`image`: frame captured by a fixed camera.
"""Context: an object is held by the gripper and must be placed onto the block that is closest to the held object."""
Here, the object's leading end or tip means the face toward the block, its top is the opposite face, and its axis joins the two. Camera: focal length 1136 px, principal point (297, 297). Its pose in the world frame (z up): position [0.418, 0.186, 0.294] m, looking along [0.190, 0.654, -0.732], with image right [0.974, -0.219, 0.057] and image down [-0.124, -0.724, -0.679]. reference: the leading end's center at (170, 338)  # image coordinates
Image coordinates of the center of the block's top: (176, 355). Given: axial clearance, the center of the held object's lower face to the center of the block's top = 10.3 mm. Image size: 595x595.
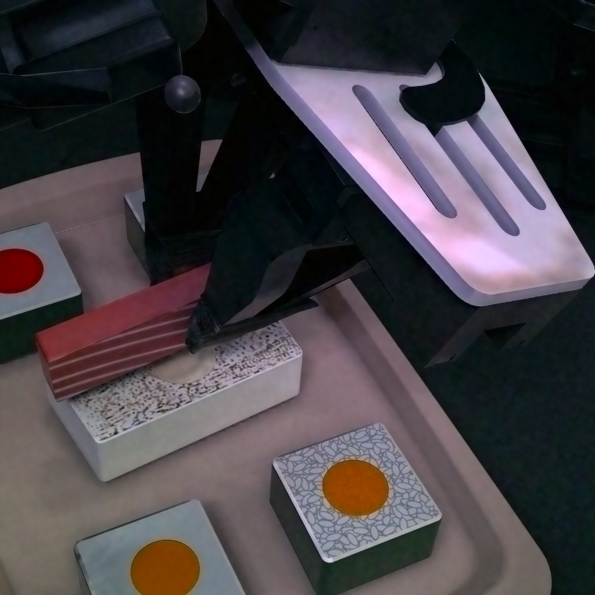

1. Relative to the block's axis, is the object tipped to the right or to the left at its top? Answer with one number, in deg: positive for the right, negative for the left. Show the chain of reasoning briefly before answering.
Leading end at (170, 338)
20 mm back along its center line: (168, 303)
If it were straight, that would be at (169, 292)
The difference has a component of 0.6 px to the left
At about 3.57 px/mm, that's 0.6 / 3.57 = 0.2 mm
Its top leans asin(0.2 / 20) = 1° that way, so its leading end points to the right
Answer: -1
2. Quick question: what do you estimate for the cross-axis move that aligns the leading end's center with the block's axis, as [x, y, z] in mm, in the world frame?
[1.6, 1.9, 0.0]
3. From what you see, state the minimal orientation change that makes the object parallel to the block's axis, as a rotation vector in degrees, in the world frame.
[-11, 2, 0]
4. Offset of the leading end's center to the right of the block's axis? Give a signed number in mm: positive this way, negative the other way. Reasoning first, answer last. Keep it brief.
Leading end at (170, 338), block at (176, 355)
Gap along the axis ≈ 10.3 mm
Pushed straight on, it lands at (171, 360)
Its miss has a component of 4.4 px to the left
Scale that way ≈ 3.32 px/mm
Offset = 4.4 / 3.32 = 1.3 mm
Answer: -1.3
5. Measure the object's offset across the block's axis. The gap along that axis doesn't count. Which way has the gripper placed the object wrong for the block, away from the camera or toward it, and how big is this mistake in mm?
Toward the camera, 2.1 mm.
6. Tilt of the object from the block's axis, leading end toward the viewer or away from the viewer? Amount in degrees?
12° away
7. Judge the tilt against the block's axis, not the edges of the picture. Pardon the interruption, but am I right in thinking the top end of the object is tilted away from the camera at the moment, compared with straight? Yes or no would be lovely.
No
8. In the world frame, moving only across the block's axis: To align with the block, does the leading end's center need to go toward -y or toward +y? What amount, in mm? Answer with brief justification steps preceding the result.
Move to the right ≈ 1.3 mm, along [0.99, -0.12, 0.00]
Move away from the viewer ≈ 2.1 mm, along [0.12, 0.99, 0.00]
y: 1.3 × -0.12 + 2.1 × 0.99 = 1.9 mm
Answer: 1.9 mm +y
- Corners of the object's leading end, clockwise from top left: (44, 376), (276, 278), (290, 303), (57, 403)
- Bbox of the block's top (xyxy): [40, 276, 308, 445]
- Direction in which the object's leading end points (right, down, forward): [-0.07, 0.52, 0.85]
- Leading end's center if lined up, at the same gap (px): (175, 333)
